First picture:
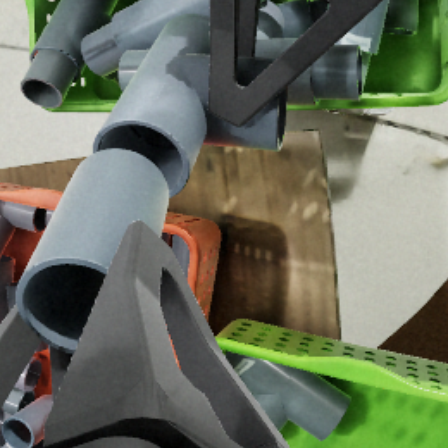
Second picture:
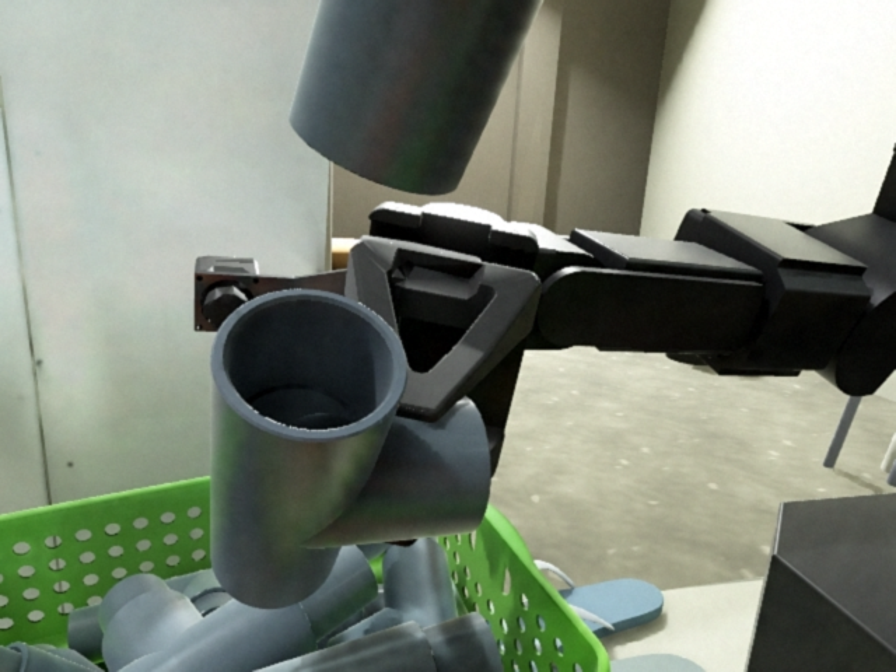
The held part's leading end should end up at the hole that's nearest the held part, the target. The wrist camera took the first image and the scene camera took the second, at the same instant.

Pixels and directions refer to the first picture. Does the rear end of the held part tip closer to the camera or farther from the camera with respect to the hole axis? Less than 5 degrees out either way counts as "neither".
Closer
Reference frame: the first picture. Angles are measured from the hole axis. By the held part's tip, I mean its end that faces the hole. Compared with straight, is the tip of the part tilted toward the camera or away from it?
The tip is tilted 14° away from the camera.
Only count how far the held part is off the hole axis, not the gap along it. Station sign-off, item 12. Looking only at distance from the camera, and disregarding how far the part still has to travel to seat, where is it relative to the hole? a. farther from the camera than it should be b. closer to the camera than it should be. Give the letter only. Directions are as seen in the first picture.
b
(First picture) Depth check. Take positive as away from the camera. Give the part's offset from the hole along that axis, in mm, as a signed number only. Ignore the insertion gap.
-17.7
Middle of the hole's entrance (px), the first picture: [140, 162]
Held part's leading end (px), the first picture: [119, 193]
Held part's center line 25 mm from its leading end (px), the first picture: [103, 237]
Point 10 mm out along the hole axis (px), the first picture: [131, 178]
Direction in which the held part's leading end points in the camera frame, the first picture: [0.21, -0.54, 0.82]
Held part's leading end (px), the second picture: [377, 149]
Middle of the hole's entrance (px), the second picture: [314, 356]
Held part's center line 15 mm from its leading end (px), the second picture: [408, 62]
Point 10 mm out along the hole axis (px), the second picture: [321, 322]
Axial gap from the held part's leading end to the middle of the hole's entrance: 37.3 mm
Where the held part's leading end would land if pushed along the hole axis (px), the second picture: [342, 298]
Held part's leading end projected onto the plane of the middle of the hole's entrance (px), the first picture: [153, 126]
